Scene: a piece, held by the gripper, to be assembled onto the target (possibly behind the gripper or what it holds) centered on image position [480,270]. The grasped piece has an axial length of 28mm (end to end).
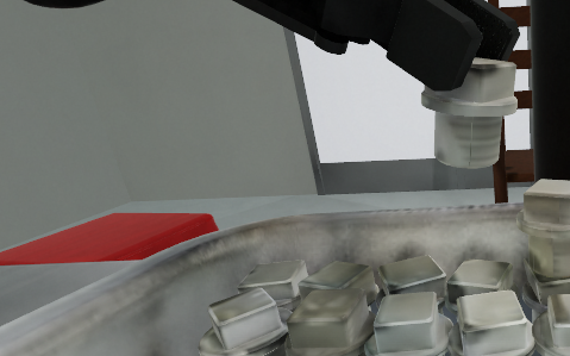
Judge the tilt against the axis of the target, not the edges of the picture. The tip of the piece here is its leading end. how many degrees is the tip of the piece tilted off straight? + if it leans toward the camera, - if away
-5.8°
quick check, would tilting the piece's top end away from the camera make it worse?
no
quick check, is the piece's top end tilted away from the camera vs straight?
no
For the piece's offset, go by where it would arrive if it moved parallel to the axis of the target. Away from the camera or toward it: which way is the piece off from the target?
toward
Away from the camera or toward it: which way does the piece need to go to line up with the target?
away
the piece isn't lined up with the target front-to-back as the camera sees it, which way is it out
forward, toward the camera
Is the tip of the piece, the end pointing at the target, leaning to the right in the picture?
No
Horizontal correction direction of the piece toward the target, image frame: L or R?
R
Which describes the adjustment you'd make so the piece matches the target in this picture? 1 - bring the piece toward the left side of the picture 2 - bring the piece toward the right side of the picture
2
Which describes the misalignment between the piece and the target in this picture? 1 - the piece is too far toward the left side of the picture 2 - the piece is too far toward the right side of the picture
1
